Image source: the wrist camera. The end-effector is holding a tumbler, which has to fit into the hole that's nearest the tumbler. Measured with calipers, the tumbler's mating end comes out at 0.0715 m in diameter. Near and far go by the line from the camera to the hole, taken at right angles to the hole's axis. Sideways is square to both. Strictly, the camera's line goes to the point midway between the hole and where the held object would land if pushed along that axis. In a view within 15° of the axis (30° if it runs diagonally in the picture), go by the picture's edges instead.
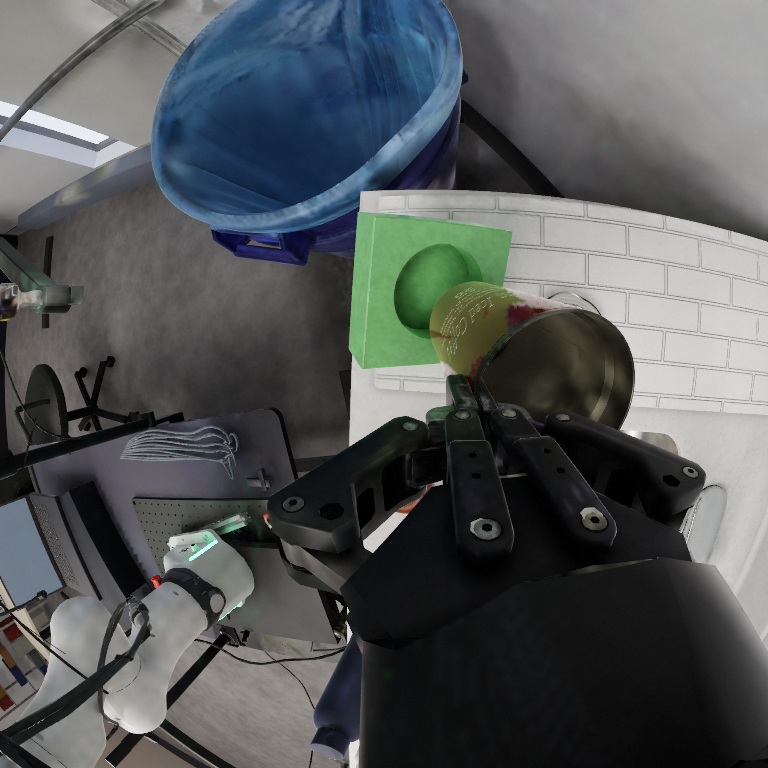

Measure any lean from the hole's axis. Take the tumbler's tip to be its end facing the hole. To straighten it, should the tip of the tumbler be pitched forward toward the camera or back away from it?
The tip should be pitched forward toward the camera.
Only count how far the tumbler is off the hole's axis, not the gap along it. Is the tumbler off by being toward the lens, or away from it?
Away from the lens, 30.6 mm.
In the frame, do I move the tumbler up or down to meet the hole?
up
